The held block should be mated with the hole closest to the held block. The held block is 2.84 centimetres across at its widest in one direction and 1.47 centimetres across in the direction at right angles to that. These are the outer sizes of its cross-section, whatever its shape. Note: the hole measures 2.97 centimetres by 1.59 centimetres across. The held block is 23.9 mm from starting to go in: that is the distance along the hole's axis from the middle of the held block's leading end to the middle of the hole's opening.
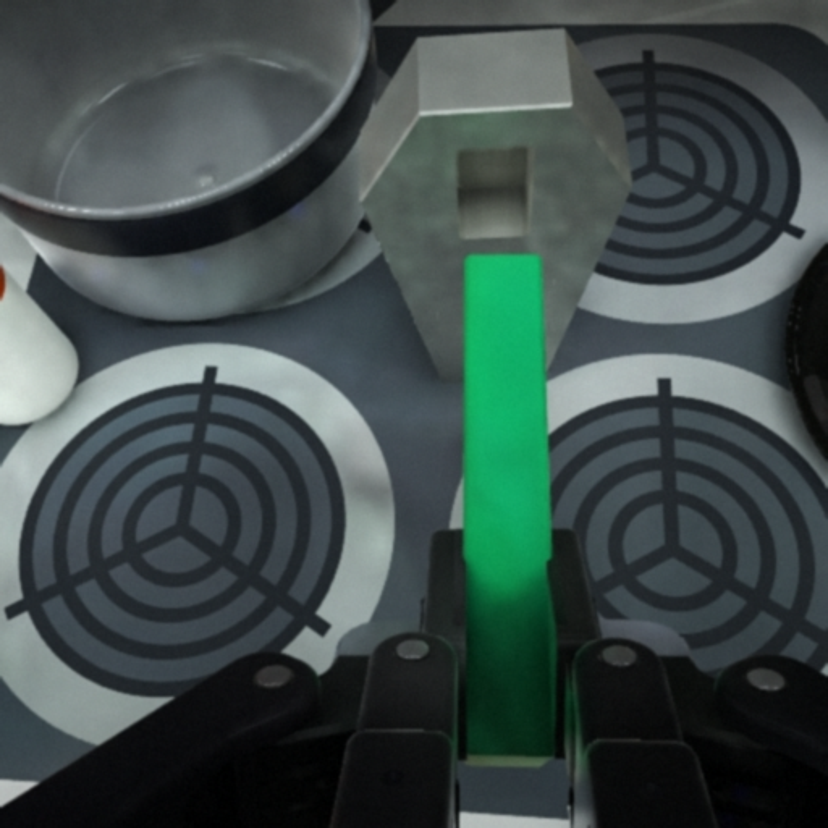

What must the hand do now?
Tilt the held block's back end 2 degrees right and 3 degrees to the near side, pivoting on its leading end. Then slide it straight in.
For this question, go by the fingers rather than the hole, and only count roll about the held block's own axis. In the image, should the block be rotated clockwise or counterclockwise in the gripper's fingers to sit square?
counterclockwise
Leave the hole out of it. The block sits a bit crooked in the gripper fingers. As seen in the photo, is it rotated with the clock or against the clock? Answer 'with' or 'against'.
with
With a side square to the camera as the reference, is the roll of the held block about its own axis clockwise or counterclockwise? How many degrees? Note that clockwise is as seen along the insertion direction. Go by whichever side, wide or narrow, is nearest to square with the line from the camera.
Clockwise, 3 degrees
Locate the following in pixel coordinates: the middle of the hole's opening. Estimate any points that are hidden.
(494, 195)
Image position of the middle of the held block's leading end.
(500, 290)
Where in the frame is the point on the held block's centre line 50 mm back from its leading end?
(503, 529)
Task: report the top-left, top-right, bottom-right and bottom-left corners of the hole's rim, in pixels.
(455, 149), (535, 145), (529, 235), (459, 239)
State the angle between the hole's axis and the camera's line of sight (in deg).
51 degrees
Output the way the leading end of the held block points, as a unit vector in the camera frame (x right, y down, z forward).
[0.02, -0.92, 0.39]
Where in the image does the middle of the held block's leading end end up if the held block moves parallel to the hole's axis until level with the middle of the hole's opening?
(494, 195)
